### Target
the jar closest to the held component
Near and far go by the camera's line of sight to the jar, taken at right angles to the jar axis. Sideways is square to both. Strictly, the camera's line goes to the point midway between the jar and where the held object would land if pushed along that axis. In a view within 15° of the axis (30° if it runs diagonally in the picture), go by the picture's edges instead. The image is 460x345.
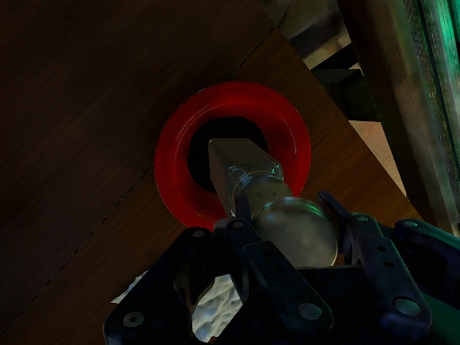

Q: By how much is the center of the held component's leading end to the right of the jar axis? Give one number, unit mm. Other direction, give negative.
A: 0
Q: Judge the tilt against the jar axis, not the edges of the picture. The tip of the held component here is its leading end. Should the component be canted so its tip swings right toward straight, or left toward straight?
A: Left
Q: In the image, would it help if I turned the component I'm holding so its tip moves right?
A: No
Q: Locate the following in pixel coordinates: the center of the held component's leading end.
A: (290, 236)
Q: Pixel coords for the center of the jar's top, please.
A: (266, 207)
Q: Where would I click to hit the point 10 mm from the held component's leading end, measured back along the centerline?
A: (295, 246)
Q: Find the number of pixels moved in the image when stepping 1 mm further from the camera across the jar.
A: 1.3
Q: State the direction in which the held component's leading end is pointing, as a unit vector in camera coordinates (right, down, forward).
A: [0.00, -0.32, 0.95]
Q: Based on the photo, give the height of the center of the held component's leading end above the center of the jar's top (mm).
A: 36
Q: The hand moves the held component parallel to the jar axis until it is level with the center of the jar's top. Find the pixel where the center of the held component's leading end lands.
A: (265, 207)
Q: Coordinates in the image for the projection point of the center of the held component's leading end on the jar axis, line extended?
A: (291, 235)
